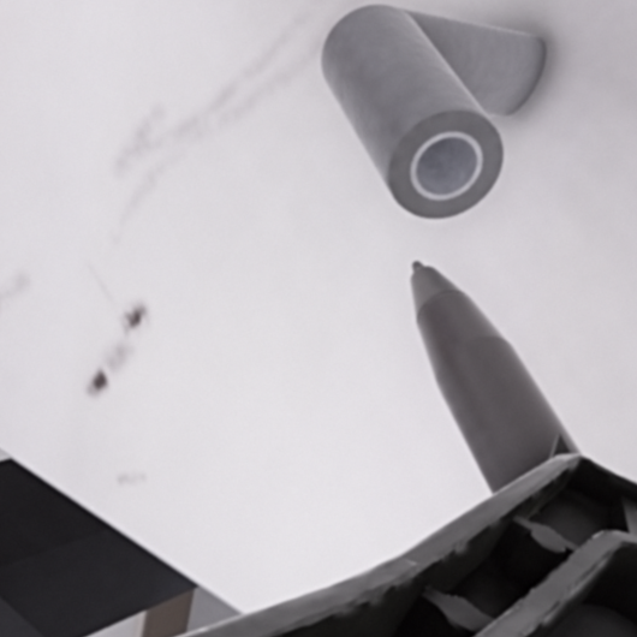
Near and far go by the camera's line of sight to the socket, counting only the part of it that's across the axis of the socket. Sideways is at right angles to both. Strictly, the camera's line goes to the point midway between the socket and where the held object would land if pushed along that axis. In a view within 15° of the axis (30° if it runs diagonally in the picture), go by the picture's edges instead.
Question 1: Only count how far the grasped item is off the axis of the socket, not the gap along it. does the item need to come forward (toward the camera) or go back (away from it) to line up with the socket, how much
forward, 1 mm
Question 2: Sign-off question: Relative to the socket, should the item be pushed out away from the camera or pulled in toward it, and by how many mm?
In toward the camera, 1 mm
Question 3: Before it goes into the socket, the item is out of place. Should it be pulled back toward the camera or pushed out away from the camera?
Pulled back
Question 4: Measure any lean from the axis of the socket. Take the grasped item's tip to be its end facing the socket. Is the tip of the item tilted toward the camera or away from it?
away
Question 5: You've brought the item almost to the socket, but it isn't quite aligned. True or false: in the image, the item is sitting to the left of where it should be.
True
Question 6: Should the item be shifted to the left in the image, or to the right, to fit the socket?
It should be shifted to the right.
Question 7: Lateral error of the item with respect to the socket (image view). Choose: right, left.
Left
